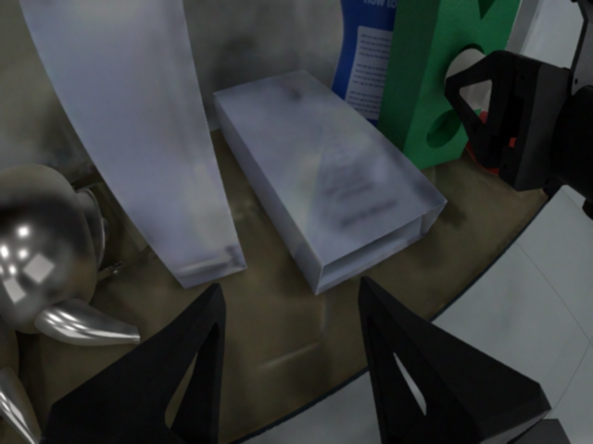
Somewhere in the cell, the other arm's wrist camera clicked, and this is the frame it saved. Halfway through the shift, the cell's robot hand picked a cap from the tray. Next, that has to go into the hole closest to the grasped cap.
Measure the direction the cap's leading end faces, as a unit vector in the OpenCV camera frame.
[-0.34, -0.77, 0.53]
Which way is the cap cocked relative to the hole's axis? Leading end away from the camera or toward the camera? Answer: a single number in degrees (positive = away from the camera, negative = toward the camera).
0.6
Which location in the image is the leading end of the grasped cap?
(464,74)
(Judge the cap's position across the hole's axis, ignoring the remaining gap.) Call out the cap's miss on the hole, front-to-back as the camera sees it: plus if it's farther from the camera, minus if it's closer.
-7.7 mm
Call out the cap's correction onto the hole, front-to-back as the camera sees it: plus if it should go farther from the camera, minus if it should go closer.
+7.7 mm
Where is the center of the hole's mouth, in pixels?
(466,68)
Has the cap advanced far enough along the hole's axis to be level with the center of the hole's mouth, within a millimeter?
no
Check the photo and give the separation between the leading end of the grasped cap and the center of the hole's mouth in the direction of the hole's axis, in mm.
6.7 mm
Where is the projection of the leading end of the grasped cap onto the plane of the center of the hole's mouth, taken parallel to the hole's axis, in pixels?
(459,70)
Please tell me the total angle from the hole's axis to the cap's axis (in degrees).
0.6°
